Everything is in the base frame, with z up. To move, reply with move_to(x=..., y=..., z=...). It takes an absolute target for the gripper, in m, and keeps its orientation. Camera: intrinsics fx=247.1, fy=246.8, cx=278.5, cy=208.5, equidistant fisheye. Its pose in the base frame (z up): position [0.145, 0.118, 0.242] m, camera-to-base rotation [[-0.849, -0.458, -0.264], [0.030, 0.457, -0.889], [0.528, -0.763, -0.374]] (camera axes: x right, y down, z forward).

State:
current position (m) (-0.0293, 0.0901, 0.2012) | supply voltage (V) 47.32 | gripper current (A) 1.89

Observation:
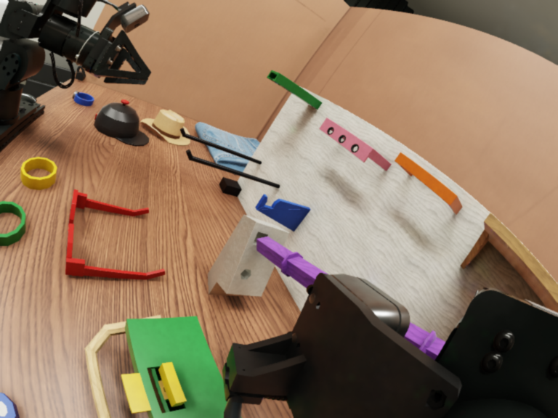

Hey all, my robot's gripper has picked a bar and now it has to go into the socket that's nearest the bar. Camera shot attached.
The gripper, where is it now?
(-0.0293, 0.0901, 0.2012)
